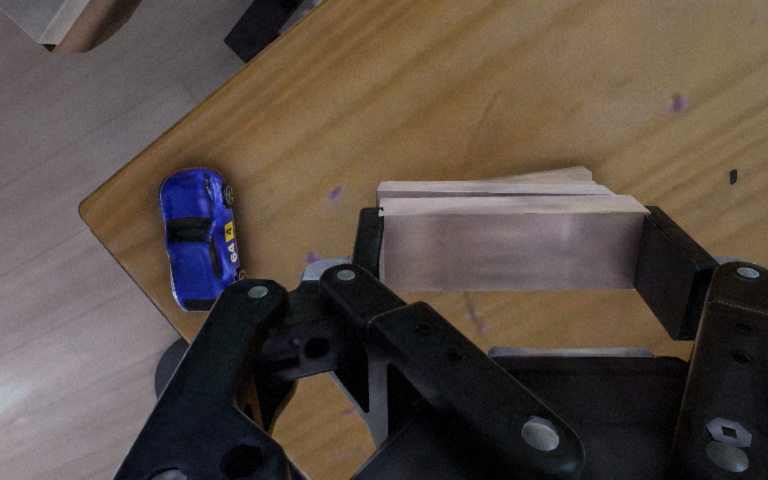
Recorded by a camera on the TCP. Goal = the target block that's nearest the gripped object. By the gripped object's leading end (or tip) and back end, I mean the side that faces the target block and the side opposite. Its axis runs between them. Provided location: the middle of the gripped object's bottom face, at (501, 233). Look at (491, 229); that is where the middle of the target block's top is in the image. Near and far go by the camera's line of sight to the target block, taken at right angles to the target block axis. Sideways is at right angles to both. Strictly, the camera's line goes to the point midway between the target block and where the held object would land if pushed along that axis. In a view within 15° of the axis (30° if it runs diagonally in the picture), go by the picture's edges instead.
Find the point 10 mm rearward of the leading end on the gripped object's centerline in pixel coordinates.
(507, 246)

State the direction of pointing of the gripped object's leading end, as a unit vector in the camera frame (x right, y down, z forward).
[0.02, -0.40, 0.92]

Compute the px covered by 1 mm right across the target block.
3.1

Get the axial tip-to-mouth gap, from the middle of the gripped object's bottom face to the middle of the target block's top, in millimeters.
7.5

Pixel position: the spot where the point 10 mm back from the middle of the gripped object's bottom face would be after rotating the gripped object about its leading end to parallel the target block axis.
(505, 243)

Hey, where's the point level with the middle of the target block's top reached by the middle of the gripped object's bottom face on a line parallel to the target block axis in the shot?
(499, 226)

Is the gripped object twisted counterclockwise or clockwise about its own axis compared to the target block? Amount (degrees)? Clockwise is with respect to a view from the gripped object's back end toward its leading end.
1° counterclockwise

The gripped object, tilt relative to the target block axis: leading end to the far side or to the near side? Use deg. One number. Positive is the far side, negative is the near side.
-7

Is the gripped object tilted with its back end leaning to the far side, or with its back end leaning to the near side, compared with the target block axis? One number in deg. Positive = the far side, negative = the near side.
+7
